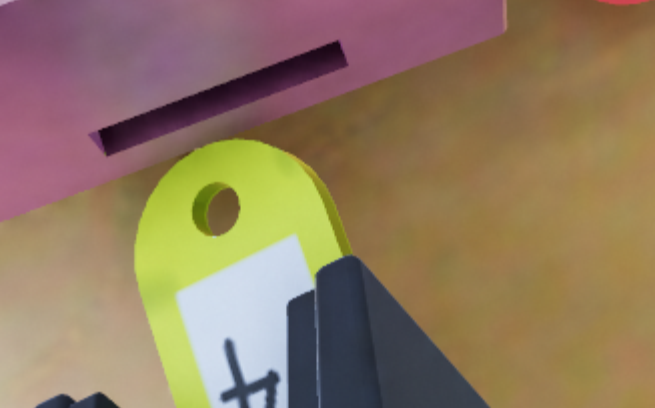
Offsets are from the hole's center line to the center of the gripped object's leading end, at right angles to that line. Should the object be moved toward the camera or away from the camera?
toward the camera
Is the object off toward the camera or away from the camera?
away from the camera
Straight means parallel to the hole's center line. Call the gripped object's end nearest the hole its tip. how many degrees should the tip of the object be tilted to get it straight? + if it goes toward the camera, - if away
-2°
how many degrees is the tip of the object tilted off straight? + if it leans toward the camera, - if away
+2°
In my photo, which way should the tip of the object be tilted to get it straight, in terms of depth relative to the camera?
Away from the camera
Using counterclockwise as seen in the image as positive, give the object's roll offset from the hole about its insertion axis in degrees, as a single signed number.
19
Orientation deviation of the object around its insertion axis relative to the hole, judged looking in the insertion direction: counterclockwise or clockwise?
counterclockwise
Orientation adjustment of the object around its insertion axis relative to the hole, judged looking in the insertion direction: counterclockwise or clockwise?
clockwise
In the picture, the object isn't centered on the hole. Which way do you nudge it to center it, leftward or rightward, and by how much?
Rightward, 3 mm
